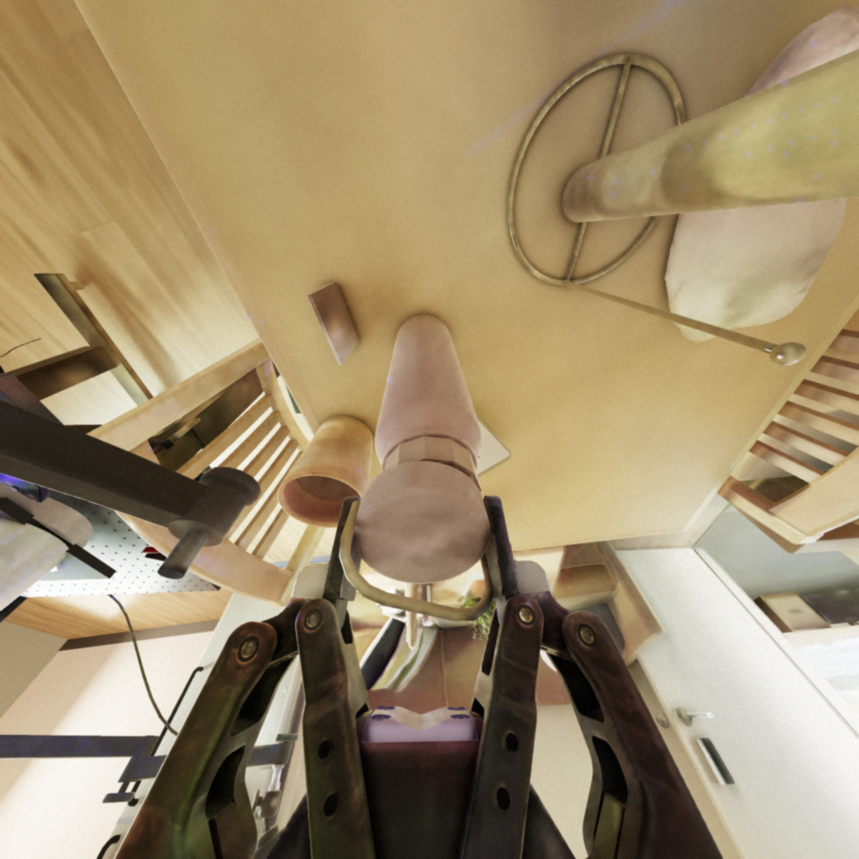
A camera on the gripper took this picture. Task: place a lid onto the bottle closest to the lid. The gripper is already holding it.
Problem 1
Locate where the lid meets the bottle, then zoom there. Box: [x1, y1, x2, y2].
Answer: [270, 360, 600, 690]
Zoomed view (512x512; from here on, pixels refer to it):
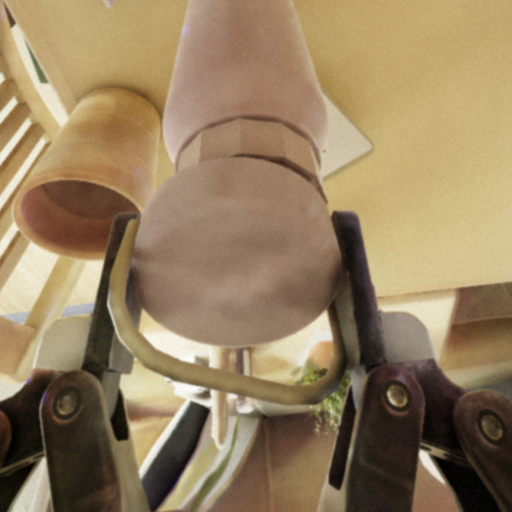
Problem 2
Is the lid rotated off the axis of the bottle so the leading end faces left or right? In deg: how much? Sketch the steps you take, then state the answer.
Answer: Leading end at (236, 234)
30 mm back along its center line: (235, 324)
If it were straight, that would be at (237, 333)
The difference has a component of 1.6 px left
At about 3.98 px/mm, that's 1.6 / 3.98 = 0.4 mm
Its rear end leans asin(0.4 / 30) = 1° that way, so its leading end points right
Answer: Right, 1°
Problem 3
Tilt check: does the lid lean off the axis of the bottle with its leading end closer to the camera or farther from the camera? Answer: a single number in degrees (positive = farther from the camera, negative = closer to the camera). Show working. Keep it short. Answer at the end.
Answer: If it were straight, the lid would be seen about 54° from end-on
It's seen about 45° from end-on
Its rear end leans 54 - 45 = 9° closer to the camera, so its leading end points farther from the camera
Answer: +9
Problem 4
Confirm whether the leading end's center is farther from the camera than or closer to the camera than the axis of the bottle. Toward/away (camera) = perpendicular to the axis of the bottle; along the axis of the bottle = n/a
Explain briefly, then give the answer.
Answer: Leading end at (236, 234), bottle at (249, 210)
Gap along the axis ≈ 11.5 mm
Pushed straight on, it lands at (235, 205)
Its miss has a component of 5.5 px closer to the camera
Scale that way ≈ 1.93 px/mm
Offset = 5.5 / 1.93 = 2.8 mm
Answer: Closer
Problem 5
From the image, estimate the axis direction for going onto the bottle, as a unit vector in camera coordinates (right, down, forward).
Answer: [-0.03, -0.60, 0.80]
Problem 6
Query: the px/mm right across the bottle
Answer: 2.9
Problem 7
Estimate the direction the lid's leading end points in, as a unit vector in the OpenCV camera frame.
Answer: [-0.02, -0.47, 0.88]
